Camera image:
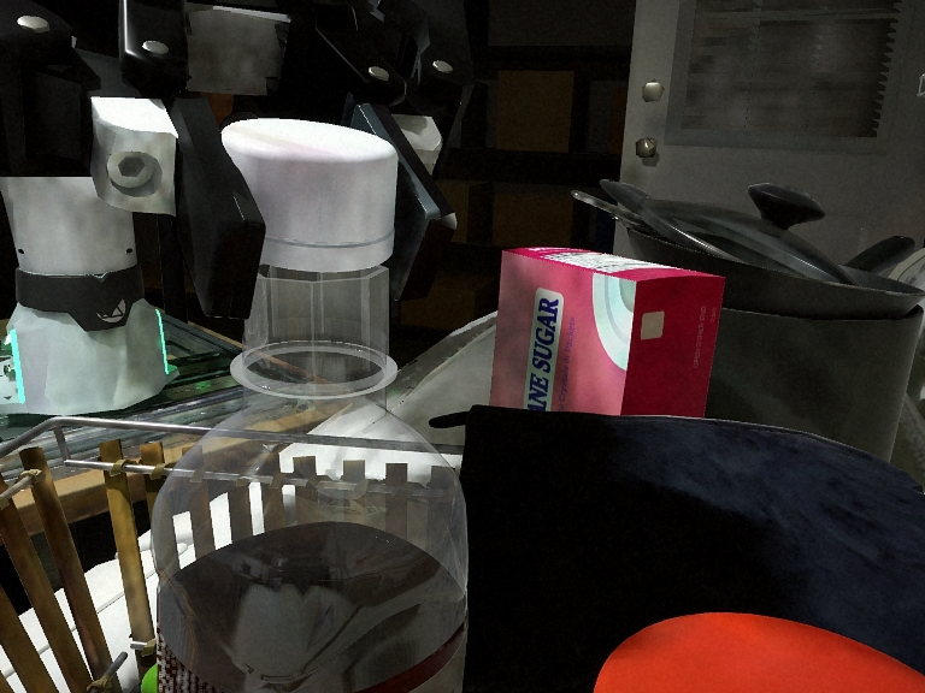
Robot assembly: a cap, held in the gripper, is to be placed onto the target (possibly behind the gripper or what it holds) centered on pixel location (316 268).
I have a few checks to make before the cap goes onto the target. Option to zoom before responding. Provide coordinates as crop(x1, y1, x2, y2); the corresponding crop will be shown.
crop(160, 80, 450, 370)
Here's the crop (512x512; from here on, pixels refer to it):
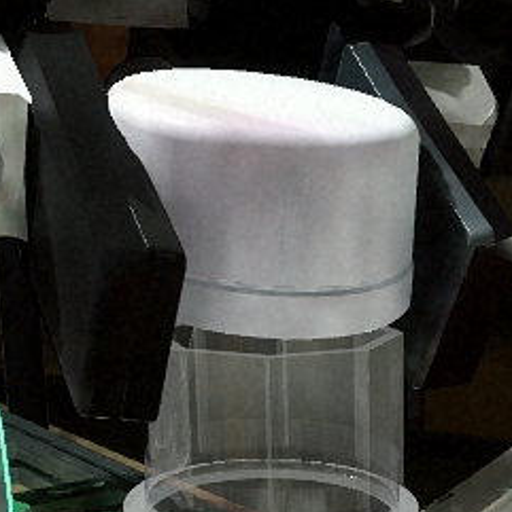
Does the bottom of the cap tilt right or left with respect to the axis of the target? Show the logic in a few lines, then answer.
Bottom at (260, 285)
10 mm back along its center line: (265, 193)
If it were straight, that would be at (257, 189)
The difference has a component of 7.8 px right
At about 9.87 px/mm, that's 7.8 / 9.87 = 0.8 mm
Its top leans asin(0.8 / 10) = 5° that way, so its bottom points left
Final answer: Left
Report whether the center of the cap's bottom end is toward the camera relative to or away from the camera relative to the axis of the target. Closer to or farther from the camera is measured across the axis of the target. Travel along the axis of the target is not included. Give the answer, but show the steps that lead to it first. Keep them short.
Bottom at (260, 285), target at (274, 332)
Gap along the axis ≈ 4.5 mm
Pushed straight on, it lands at (261, 326)
Its miss has a component of 5.7 px away from the camera
Scale that way ≈ 1.71 px/mm
Offset = 5.7 / 1.71 = 3.3 mm
Final answer: Away
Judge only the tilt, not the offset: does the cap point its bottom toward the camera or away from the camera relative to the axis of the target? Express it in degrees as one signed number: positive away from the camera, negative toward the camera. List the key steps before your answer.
If it were straight, the cap would be seen about 81° from end-on
It's seen about 70° from end-on
Its top leans 81 - 70 = 11° toward the camera, so its bottom points away from the camera
Final answer: 11
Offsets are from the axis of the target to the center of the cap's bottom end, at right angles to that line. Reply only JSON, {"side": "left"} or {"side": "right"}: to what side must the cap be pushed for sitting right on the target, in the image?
{"side": "right"}
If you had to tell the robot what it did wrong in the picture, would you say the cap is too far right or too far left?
I'd say it's too far left.
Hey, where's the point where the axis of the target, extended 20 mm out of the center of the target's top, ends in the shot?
(269, 136)
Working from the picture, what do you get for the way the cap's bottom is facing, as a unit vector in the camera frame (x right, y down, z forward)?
[-0.15, 0.89, 0.44]
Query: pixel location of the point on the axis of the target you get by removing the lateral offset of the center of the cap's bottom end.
(273, 290)
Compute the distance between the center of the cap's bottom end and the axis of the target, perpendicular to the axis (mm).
3.6 mm
